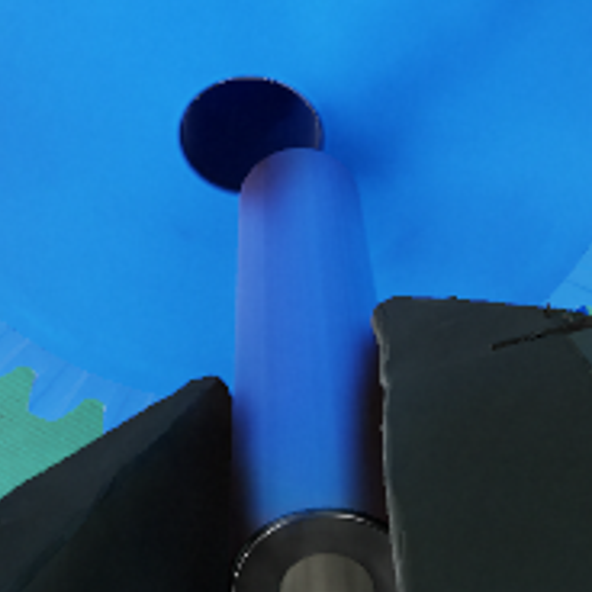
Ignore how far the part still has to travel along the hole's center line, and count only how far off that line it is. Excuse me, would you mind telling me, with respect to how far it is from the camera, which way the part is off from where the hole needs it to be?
Too far from the camera
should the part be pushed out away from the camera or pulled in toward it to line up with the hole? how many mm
pulled in toward the camera, 3.4 mm
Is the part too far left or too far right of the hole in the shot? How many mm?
Right, 5.2 mm
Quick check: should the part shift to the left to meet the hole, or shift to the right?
It should shift to the left.
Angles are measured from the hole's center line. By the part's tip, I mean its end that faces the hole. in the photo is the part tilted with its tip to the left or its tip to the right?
left
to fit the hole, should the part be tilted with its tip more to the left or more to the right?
right
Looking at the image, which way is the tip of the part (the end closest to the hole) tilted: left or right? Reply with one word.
left
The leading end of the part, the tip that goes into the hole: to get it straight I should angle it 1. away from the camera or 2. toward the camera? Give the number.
2
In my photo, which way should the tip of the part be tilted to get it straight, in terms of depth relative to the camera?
Toward the camera
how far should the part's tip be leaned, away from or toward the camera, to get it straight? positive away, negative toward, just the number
-11.1°
